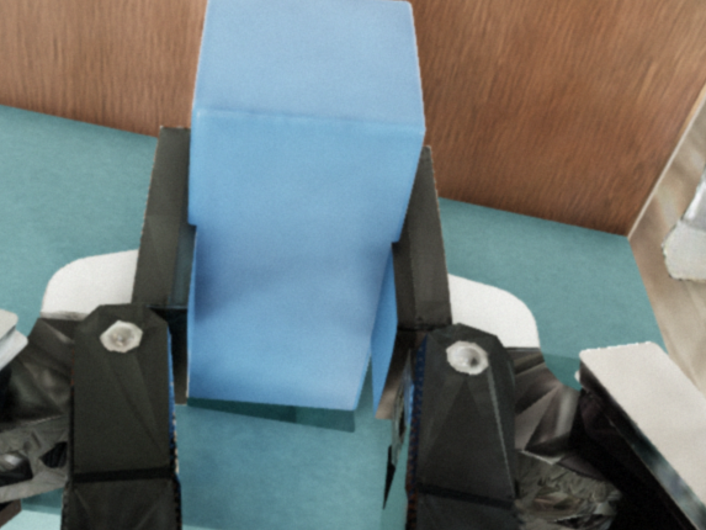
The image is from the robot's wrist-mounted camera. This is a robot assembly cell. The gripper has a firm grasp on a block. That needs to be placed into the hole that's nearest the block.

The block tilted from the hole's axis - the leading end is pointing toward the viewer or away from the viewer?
Away

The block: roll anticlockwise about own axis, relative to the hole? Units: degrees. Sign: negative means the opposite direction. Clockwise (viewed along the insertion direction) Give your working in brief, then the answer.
Across its leading end, its midline runs from [190, 330] to [355, 343]
Matched to the hole, that would run from [190, 332] to [354, 341]
So it's rolled about 2° clockwise
=> -2

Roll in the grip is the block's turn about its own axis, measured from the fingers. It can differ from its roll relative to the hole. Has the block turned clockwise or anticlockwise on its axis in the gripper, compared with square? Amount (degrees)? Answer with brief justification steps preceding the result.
Across its leading end, its midline runs from [190, 330] to [355, 343]
Square in the fingers, that would run from [190, 331] to [355, 342]
So it's rolled about 1° clockwise
=> 1° clockwise

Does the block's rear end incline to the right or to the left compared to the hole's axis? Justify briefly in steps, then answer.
Leading end at [272, 337]
50 mm back along its center line: [301, 109]
If it were straight, that would be at [369, 118]
The difference has a component of 64.9 px to the left
At about 7.17 px/mm, that's 64.9 / 7.17 = 9.1 mm
Its rear end leans asin(9.1 / 50) = 10° that way, so its leading end points to the right
=> Left

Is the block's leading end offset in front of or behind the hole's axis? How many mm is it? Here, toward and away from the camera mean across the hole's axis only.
0.2 mm in front
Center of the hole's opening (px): [270, 347]
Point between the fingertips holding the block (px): [288, 179]
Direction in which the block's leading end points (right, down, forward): [-0.07, 0.69, 0.72]
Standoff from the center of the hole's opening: 3.1 mm
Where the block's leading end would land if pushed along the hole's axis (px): [268, 347]
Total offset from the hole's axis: 0.4 mm
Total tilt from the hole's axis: 11°
